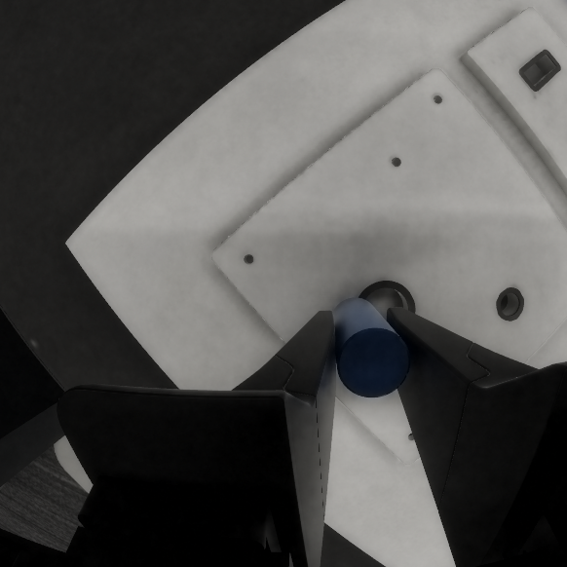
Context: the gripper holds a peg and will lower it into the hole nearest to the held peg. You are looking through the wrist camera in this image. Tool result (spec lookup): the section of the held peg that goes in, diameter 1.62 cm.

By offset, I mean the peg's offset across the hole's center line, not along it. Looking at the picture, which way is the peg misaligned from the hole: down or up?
Down

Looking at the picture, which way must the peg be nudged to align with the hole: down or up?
Up

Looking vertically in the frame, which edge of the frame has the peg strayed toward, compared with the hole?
The bottom edge

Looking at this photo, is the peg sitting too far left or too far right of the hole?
It's sitting too far left.
